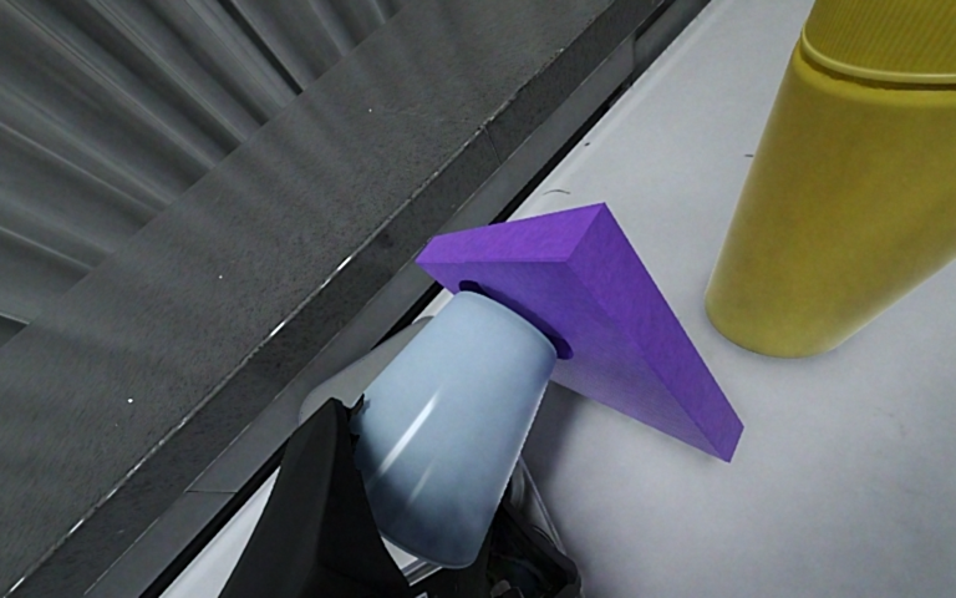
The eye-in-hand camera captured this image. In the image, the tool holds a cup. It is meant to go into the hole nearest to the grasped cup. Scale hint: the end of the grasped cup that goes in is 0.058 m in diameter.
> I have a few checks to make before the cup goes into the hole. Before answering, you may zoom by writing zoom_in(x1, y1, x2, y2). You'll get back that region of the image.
zoom_in(330, 150, 660, 480)
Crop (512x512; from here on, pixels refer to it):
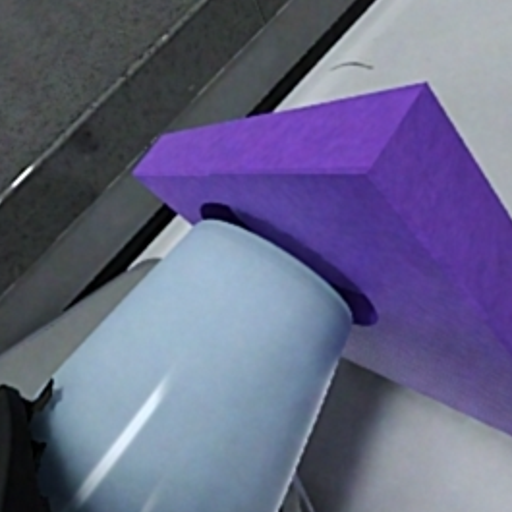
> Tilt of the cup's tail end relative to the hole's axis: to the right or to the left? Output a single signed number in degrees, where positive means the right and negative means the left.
0.3
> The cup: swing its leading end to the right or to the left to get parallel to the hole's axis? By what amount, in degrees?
0.3° right
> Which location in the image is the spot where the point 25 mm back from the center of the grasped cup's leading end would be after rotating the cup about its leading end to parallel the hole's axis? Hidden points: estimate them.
(227, 341)
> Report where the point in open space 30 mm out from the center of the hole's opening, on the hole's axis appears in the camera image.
(225, 354)
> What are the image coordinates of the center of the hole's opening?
(283, 266)
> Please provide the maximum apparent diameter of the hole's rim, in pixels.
210
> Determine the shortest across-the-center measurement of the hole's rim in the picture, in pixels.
50
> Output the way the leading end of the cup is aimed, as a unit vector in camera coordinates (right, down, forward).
[0.56, -0.79, 0.25]
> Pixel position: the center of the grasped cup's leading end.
(273, 272)
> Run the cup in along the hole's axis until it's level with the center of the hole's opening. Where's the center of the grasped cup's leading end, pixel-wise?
(276, 268)
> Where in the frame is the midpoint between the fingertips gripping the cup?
(109, 453)
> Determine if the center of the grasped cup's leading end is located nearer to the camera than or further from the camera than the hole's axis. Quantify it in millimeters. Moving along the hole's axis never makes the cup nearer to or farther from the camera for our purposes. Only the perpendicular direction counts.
Can't tell exactly from this view: probably between 2.0 mm further and 12.0 mm further. I'd look again from closer, or from another side.
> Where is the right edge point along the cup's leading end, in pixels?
(350, 322)
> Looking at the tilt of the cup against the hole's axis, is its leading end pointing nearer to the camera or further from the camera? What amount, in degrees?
1.0° further
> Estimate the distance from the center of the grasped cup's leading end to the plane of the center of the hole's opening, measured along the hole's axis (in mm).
1.4
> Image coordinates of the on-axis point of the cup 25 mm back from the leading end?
(228, 341)
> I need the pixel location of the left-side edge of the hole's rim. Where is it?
(199, 211)
